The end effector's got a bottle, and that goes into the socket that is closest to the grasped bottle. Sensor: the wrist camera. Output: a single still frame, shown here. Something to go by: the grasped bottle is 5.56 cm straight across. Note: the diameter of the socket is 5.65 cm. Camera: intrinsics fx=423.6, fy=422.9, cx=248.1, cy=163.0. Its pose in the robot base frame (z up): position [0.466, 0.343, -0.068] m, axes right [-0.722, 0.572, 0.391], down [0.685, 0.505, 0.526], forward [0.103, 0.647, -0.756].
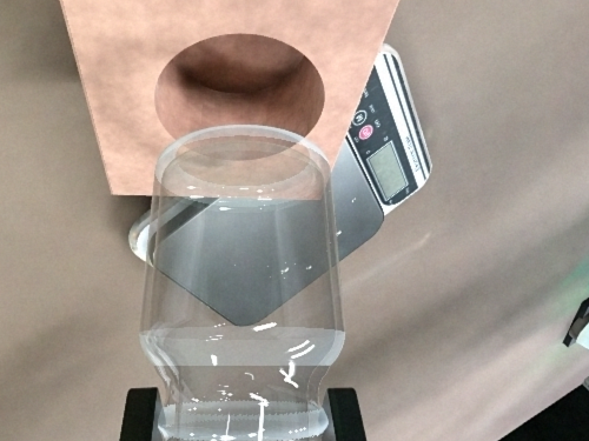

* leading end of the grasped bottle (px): (243, 161)
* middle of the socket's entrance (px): (240, 106)
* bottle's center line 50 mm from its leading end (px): (242, 323)
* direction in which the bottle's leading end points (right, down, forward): [0.00, -0.90, 0.43]
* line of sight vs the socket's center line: 43.1 degrees
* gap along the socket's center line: 16 mm
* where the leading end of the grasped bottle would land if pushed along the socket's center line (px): (241, 125)
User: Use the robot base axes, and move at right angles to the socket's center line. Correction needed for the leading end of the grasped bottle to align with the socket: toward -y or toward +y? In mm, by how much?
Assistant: -y, 8 mm
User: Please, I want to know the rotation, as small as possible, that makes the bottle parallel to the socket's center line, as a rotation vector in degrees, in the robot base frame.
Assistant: [9, -9, -5]
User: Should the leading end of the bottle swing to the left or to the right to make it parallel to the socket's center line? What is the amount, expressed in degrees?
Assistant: left, 1.9 degrees
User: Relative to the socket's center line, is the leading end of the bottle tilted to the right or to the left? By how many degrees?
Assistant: right, 1.9 degrees
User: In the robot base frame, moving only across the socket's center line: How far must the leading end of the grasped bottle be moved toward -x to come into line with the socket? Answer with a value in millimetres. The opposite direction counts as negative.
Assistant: 4
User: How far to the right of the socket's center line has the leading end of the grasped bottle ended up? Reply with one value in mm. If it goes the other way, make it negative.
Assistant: 0
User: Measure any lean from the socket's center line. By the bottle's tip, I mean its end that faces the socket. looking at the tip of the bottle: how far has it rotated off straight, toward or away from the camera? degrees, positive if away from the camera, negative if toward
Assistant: -13.8°
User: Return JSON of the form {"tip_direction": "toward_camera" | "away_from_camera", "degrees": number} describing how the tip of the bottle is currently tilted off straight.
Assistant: {"tip_direction": "toward_camera", "degrees": 13.8}
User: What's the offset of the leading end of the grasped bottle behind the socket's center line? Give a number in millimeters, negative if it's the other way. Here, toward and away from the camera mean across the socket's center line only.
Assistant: 9
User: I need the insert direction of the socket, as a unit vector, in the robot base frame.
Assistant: [-0.44, 0.00, -0.90]
